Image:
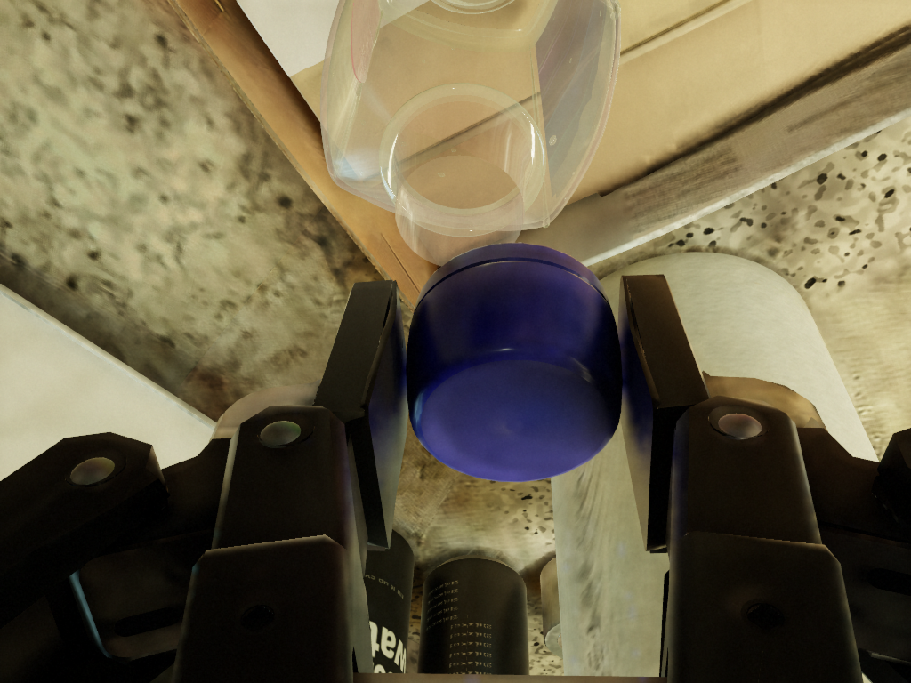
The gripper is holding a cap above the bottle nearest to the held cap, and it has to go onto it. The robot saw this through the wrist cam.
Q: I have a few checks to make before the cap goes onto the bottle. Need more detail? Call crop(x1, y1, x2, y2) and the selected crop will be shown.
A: crop(200, 0, 690, 490)
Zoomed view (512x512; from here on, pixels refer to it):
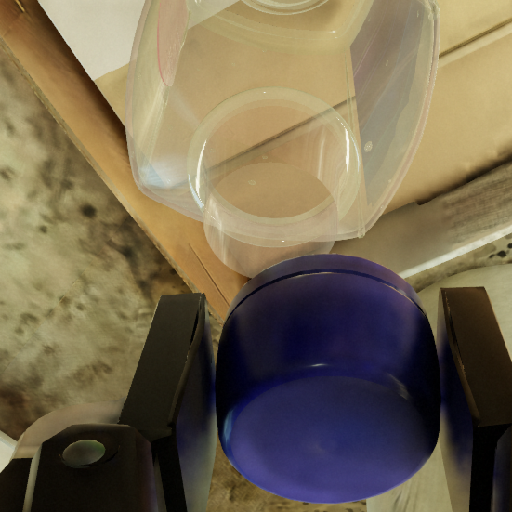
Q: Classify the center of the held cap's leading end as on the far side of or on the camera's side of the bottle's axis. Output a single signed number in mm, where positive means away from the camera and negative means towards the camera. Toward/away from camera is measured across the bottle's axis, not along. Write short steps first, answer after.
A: Leading end at [325, 330], bottle at [271, 224]
Gap along the axis ≈ 25.5 mm
Pushed straight on, it lands at [322, 238]
Its miss has a component of 13.5 px away from the camera
Scale that way ≈ 5.14 px/mm
Offset = 13.5 / 5.14 = 2.6 mm
So: +2.6
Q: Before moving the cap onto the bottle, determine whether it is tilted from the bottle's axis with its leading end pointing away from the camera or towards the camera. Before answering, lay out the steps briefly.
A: If it were straight, the cap would be seen about 37° from end-on
It's seen about 43° from end-on
Its back end leans 43 - 37 = 6° away from the camera, so its leading end points towards the camera
So: towards
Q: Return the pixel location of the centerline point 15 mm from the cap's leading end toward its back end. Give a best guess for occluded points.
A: [327, 405]
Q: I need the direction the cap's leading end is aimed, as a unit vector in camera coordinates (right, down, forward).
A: [0.03, -0.70, 0.71]
